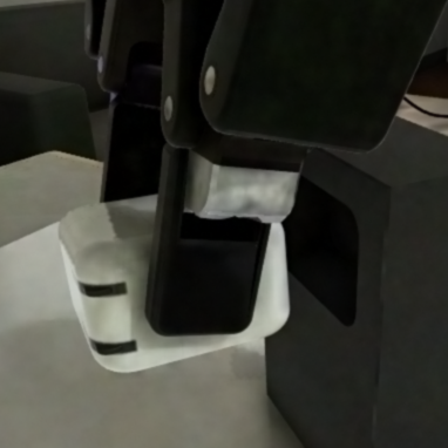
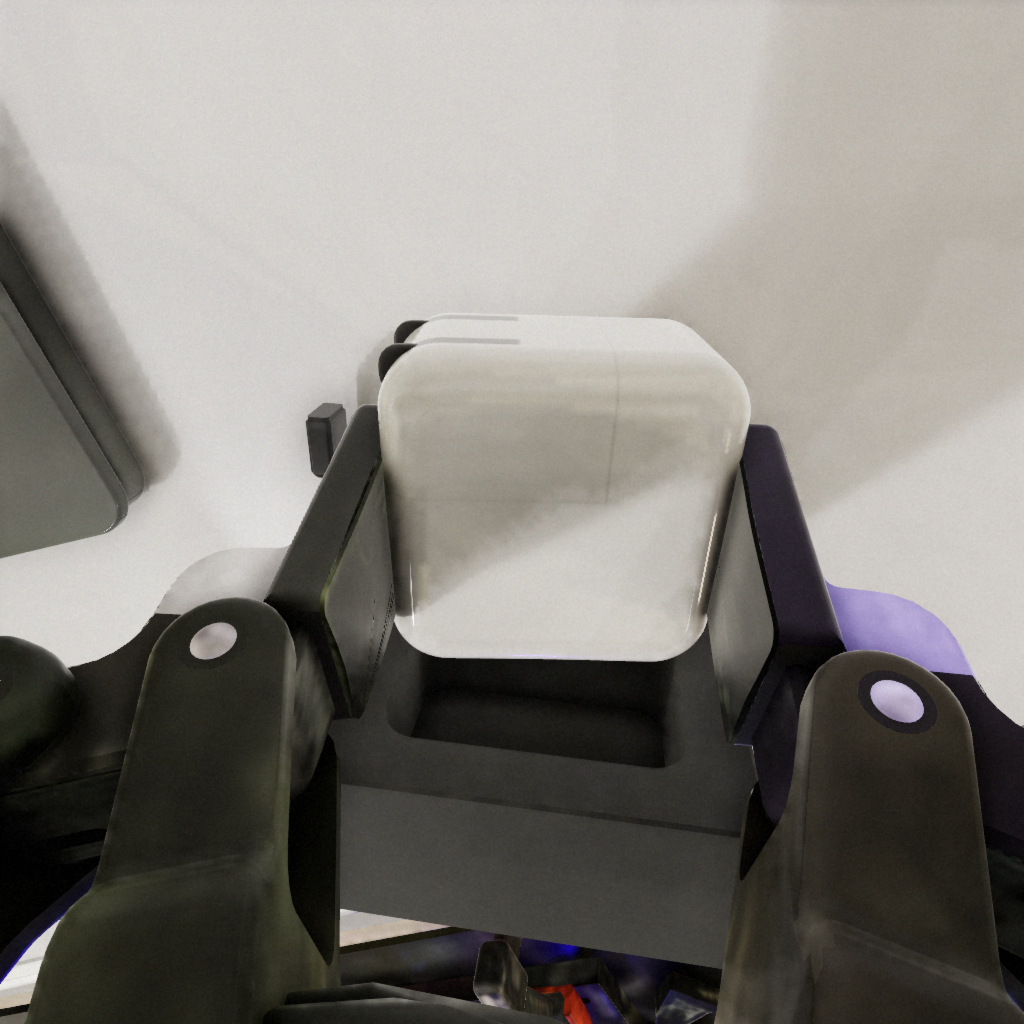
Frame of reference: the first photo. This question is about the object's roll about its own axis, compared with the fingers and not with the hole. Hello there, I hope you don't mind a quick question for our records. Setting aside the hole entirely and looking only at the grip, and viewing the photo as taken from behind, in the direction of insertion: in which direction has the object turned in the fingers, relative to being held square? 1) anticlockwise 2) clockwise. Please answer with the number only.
1
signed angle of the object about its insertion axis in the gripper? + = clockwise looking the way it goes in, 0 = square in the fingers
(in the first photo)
-6.0°
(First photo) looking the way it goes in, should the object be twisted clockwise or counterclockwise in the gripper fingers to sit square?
clockwise
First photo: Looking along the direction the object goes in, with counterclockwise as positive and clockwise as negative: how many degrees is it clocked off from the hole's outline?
8.2°
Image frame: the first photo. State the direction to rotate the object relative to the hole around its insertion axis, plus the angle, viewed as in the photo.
clockwise, 8.2°
